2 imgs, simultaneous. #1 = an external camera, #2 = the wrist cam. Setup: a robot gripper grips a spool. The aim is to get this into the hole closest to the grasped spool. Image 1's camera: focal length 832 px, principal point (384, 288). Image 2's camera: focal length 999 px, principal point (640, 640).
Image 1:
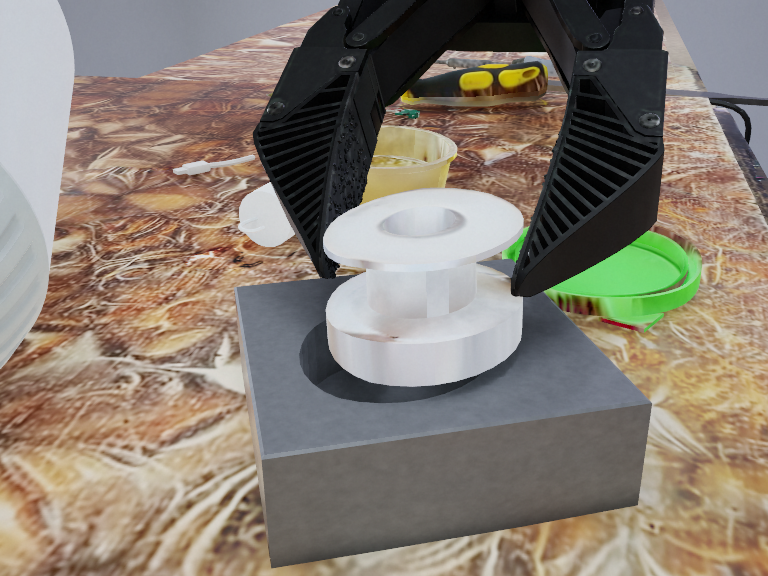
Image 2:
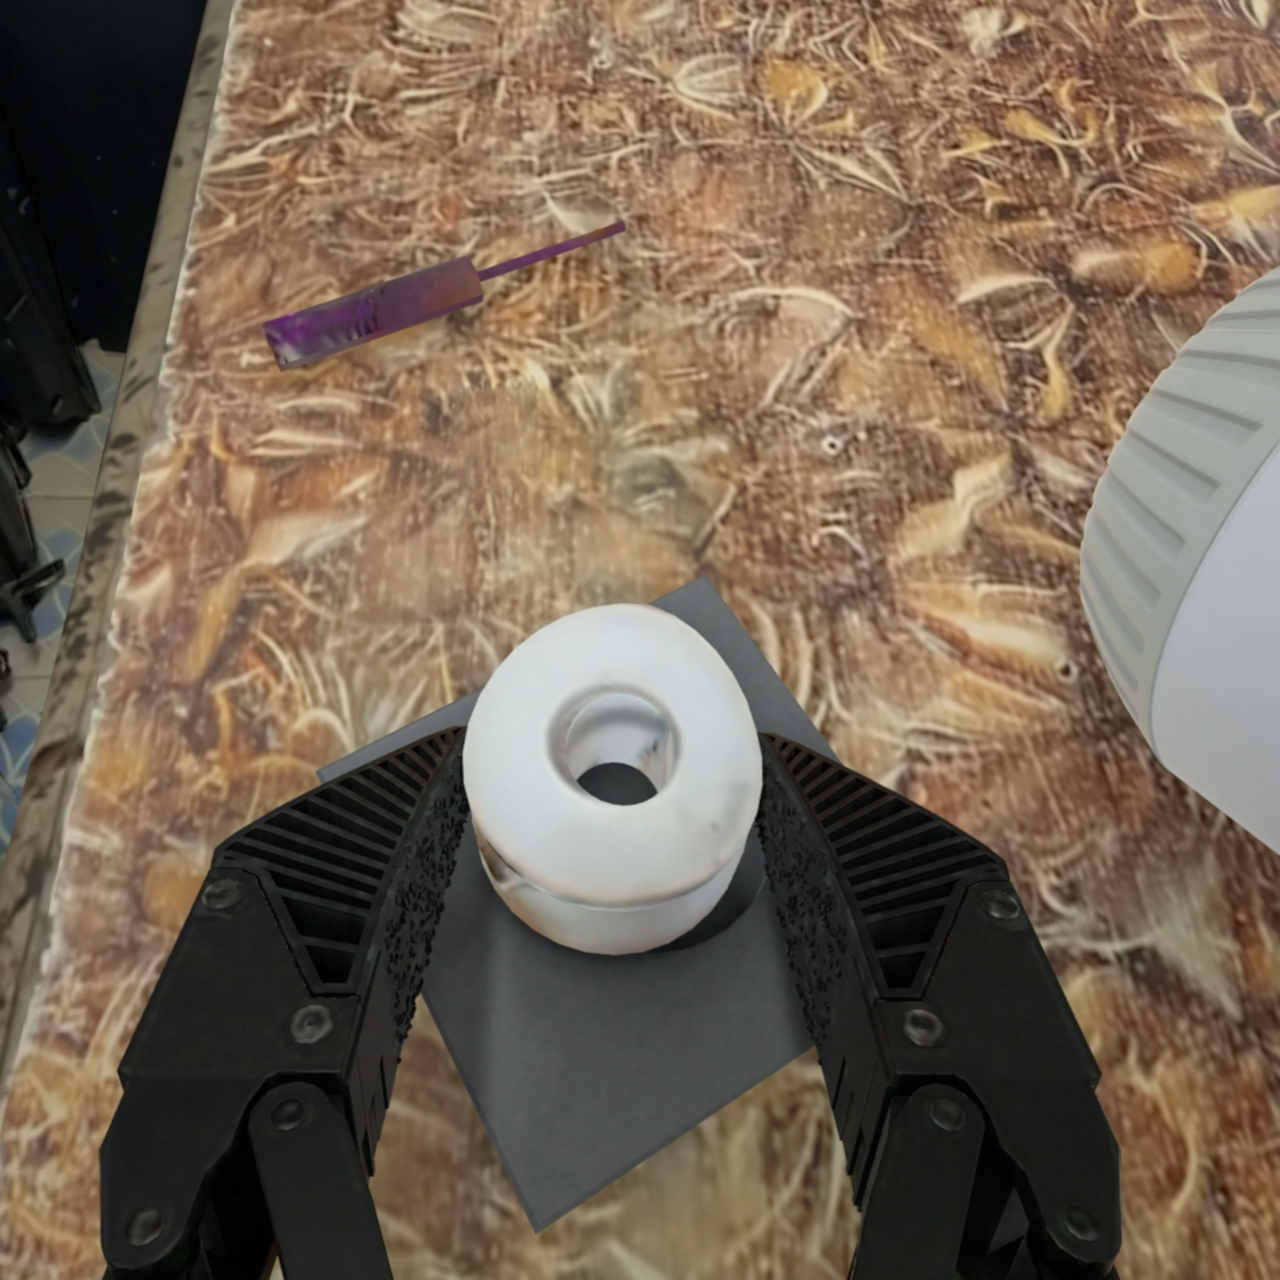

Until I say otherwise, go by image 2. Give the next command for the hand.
Swing the spool's back end 2 deg closer to the camera, pivoting on its bottom. Shift the spool 7.1 mm right and 2.5 mm farther from the camera. Then slide it straight in.
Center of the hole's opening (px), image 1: (391, 348)
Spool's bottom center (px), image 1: (420, 331)
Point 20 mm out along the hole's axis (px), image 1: (391, 279)
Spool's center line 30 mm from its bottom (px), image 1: (417, 225)
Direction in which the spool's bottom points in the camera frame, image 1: [0.04, 0.90, 0.44]
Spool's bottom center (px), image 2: (615, 808)
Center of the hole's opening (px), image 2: (651, 808)
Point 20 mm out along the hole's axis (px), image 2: (657, 772)
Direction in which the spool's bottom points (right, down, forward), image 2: [-0.06, 0.50, 0.87]
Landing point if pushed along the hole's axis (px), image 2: (614, 816)
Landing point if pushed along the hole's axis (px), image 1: (420, 348)
